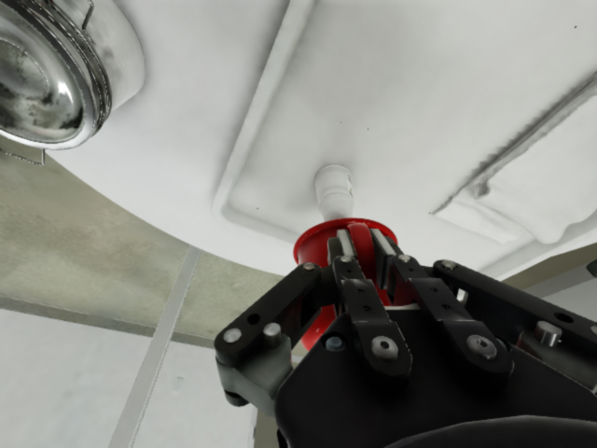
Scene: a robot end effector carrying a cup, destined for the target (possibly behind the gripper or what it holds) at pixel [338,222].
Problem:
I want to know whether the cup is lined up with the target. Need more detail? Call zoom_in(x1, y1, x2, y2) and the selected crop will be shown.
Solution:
zoom_in(280, 200, 420, 340)
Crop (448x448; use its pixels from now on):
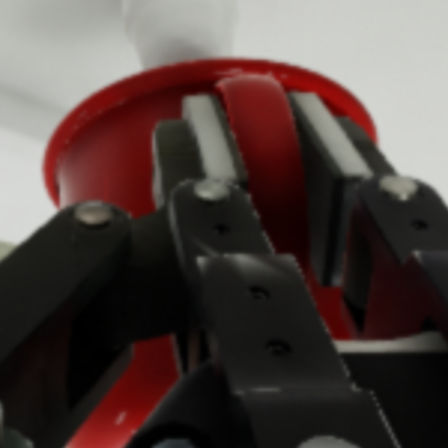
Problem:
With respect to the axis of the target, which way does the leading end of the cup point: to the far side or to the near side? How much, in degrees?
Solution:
Near side, 4 degrees
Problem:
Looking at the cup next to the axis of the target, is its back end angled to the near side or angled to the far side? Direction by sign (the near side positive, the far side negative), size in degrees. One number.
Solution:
-4
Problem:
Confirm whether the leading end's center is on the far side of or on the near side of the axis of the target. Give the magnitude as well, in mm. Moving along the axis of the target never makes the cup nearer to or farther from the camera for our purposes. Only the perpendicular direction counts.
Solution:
Near side, 0.2 mm
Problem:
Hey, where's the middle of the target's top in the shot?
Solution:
[188, 73]
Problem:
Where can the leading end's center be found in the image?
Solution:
[205, 161]
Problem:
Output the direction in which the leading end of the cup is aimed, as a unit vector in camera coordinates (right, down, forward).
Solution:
[0.00, -0.76, 0.65]
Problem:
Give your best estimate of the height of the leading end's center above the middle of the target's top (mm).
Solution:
35.0 mm
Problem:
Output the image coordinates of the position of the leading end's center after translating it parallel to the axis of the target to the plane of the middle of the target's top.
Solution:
[193, 72]
